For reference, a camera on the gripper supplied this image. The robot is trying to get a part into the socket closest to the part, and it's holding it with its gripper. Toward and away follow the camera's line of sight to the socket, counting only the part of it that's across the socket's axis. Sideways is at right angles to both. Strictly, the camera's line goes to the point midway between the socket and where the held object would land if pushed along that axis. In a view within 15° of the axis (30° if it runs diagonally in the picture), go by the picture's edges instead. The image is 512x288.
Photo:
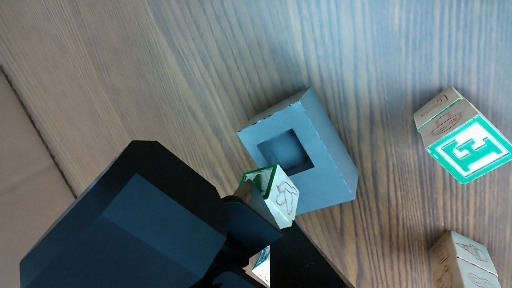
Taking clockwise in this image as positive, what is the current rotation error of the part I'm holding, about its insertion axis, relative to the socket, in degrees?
+4.4°
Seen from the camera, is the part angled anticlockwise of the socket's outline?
No
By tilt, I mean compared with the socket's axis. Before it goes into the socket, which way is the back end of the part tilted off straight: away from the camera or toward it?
The back end is tilted 12.3° away from the camera.
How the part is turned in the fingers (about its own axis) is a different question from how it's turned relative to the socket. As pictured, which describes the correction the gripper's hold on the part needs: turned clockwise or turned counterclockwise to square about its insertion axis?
It needs to be turned counterclockwise.
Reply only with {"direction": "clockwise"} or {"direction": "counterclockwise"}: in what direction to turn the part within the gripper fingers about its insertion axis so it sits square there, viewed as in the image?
{"direction": "counterclockwise"}
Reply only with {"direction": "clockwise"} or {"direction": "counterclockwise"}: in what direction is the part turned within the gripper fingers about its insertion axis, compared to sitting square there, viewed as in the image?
{"direction": "clockwise"}
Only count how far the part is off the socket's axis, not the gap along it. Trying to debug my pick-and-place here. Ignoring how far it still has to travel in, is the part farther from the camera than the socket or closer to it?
Farther
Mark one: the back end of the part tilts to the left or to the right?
right
